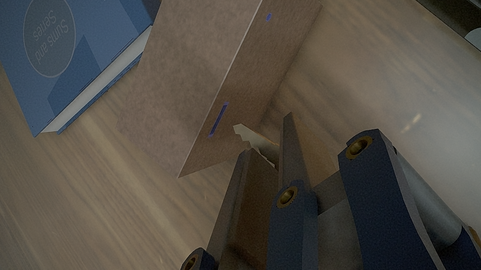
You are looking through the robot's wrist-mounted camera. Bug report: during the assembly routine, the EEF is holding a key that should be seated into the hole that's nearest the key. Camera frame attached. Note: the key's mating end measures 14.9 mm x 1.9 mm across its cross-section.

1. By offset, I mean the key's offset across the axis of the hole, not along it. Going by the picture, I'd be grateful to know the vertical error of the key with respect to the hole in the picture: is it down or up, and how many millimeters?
Up, 2.1 mm
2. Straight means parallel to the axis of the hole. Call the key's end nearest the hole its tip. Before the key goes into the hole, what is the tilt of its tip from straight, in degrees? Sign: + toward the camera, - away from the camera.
+4°
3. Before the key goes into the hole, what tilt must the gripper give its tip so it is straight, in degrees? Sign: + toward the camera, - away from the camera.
-4°
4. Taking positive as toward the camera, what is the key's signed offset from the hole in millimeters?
+3.7 mm
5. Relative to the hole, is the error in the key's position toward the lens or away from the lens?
Toward the lens
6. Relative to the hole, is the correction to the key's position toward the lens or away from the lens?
Away from the lens
